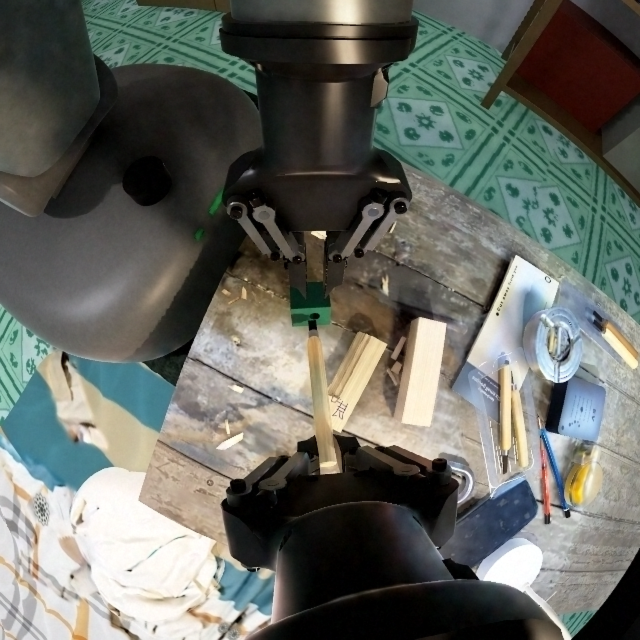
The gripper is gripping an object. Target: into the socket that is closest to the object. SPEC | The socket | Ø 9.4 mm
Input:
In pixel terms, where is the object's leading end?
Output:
(311, 320)
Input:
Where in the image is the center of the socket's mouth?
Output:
(314, 316)
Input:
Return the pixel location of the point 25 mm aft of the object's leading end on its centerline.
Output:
(314, 343)
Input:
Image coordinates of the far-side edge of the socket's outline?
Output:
(314, 319)
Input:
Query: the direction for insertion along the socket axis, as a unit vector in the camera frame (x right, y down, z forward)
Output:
[-0.07, -0.79, 0.61]
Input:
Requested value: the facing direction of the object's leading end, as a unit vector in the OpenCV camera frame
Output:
[-0.10, -0.77, 0.63]
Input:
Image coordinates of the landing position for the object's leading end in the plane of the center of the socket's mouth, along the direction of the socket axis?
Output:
(311, 316)
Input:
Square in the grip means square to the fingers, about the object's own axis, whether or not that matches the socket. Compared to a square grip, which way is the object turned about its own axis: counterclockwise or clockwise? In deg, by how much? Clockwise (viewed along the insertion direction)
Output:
Unclear from this view: probably between 31° clockwise and 8° counterclockwise. I'd look again from closer, or from another side.
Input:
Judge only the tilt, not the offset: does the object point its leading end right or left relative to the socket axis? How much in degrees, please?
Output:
1° left
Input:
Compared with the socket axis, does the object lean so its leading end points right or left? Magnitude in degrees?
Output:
1° left
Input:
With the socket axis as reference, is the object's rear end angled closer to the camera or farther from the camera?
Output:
closer
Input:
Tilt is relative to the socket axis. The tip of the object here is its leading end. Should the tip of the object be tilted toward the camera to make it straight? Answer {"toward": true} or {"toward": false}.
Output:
{"toward": true}
